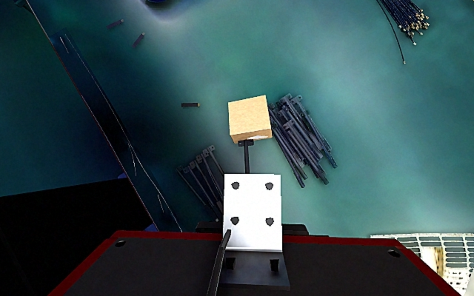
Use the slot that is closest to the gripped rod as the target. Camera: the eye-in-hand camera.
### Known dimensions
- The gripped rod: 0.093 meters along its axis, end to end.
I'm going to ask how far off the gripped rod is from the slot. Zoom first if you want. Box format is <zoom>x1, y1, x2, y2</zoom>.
<zoom>190, 120, 290, 220</zoom>
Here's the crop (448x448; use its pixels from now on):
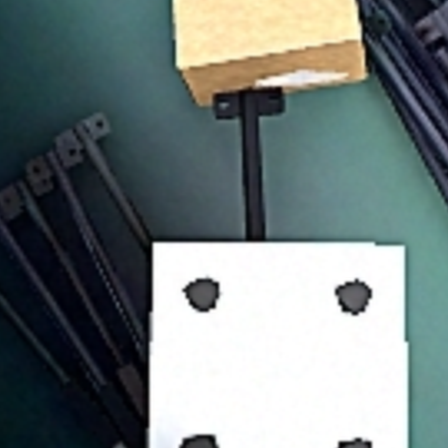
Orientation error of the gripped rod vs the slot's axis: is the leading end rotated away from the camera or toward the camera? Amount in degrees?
away, 1 degree
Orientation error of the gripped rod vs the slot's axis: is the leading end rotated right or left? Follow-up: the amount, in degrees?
right, 2 degrees
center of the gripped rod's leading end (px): [247, 90]
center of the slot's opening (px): [301, 78]
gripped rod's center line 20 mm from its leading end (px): [251, 159]
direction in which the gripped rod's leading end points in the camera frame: [-0.02, -0.88, 0.48]
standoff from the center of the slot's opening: 0.001 m
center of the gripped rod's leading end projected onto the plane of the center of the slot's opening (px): [247, 86]
